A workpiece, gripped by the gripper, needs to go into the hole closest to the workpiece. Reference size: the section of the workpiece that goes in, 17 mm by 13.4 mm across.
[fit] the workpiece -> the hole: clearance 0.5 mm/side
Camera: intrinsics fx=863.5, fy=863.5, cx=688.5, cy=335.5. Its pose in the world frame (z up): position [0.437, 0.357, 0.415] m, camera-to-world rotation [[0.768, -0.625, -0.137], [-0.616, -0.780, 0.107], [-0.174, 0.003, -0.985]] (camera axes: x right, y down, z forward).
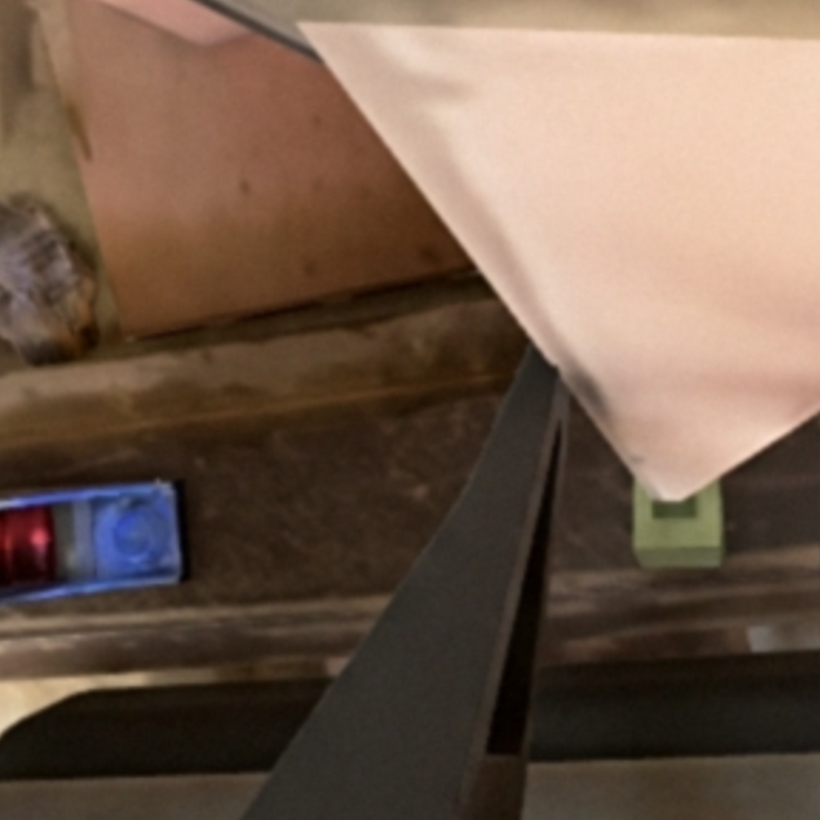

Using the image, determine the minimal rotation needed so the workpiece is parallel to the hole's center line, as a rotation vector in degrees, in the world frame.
[-6, 0, 3]
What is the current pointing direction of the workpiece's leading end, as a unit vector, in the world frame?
[-0.37, -0.10, -0.93]
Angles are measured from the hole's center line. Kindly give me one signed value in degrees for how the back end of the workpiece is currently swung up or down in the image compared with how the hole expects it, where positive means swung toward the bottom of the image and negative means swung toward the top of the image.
+5°
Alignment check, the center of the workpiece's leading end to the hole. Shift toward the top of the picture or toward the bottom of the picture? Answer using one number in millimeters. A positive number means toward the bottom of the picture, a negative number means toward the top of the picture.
-0.3
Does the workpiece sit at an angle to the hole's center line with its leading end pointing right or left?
left
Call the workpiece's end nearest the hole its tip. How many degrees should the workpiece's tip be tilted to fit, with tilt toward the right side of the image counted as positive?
5°
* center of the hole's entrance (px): (674, 490)
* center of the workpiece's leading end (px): (668, 471)
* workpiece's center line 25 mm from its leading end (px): (671, 457)
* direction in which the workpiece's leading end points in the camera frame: [-0.06, 0.30, 0.95]
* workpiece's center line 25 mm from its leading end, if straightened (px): (664, 449)
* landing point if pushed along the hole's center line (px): (671, 491)
